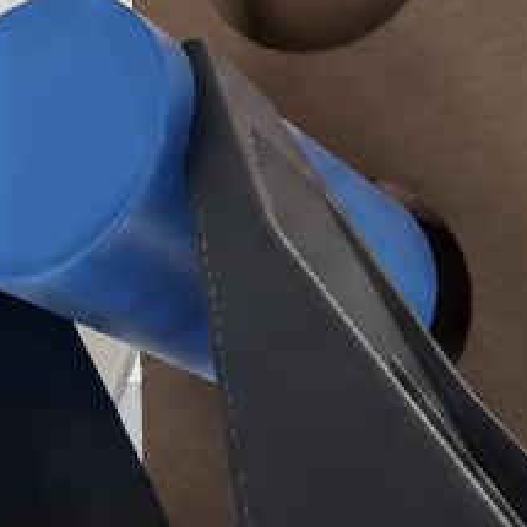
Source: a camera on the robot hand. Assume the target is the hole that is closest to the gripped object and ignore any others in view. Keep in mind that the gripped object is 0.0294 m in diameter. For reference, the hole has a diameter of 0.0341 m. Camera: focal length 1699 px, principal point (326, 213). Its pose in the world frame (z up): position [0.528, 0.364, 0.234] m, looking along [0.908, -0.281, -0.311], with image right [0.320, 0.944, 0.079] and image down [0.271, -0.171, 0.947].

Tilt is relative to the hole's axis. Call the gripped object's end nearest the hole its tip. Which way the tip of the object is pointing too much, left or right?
It points too much to the right.

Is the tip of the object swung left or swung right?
It's swung right.

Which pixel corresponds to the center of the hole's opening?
(338, 308)

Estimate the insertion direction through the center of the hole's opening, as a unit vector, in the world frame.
[1.00, 0.00, 0.00]

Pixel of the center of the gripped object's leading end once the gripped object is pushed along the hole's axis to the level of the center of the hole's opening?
(337, 306)

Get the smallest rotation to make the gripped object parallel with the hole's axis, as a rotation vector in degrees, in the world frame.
[0, 4, -9]

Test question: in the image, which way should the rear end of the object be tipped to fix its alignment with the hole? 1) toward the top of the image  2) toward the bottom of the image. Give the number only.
2

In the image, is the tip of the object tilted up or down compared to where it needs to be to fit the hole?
down

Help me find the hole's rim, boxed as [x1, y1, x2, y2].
[211, 177, 470, 444]

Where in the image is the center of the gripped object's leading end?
(329, 300)

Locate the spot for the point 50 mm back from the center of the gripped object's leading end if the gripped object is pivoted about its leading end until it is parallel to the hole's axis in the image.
(163, 183)

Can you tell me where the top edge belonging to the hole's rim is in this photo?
(338, 178)

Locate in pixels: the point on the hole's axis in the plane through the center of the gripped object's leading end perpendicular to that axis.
(329, 302)

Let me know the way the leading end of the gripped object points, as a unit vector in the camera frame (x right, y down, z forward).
[0.47, 0.31, 0.83]
